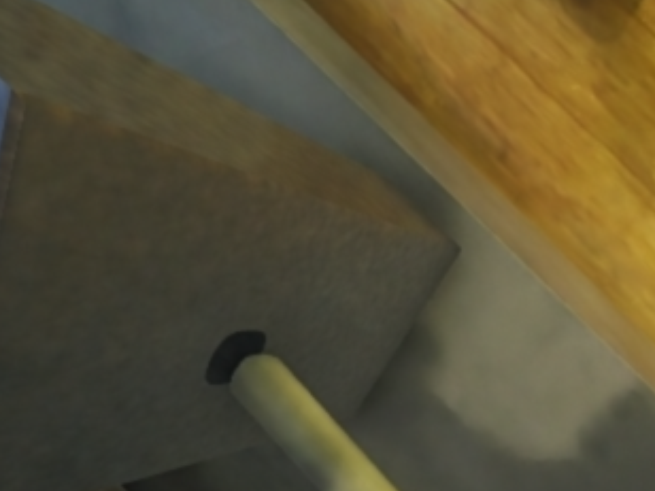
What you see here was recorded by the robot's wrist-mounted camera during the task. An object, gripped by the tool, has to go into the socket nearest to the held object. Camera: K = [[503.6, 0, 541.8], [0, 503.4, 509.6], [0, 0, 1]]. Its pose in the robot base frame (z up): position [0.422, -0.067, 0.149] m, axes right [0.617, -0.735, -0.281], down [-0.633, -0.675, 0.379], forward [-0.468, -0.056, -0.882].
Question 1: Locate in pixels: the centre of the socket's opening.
(236, 357)
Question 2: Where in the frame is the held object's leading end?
(252, 372)
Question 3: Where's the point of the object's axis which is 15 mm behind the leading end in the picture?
(300, 425)
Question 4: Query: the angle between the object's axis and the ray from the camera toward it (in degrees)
57°
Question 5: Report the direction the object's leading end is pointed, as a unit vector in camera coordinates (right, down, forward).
[-0.68, -0.73, 0.06]
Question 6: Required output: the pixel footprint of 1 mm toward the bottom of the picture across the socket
5.2
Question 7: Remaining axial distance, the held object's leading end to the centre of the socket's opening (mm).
2.7 mm
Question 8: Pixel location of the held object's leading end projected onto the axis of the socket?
(247, 367)
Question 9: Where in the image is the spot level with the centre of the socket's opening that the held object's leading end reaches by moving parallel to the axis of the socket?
(241, 362)
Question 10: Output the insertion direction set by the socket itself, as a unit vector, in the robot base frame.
[0.00, 1.00, 0.00]
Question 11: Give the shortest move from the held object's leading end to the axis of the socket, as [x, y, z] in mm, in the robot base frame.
[1.5, 0.0, 1.8]
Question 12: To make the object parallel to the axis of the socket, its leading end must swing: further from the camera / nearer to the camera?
nearer
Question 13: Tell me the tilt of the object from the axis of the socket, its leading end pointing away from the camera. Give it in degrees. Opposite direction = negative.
6
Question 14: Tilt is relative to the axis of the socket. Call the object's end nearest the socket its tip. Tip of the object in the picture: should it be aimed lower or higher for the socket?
lower
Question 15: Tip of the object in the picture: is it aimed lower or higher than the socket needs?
higher
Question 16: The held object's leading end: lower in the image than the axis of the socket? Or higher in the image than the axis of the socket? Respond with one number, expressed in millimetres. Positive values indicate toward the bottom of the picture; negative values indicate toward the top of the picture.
0.0
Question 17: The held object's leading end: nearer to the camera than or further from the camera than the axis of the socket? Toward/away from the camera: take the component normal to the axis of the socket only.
further
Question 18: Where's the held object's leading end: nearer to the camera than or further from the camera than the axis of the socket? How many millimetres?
further, 2.4 mm
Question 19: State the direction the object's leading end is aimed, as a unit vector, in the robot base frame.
[0.01, 0.99, -0.14]
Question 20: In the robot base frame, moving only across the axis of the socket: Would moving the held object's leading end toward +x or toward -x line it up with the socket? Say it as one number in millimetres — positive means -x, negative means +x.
-1.5
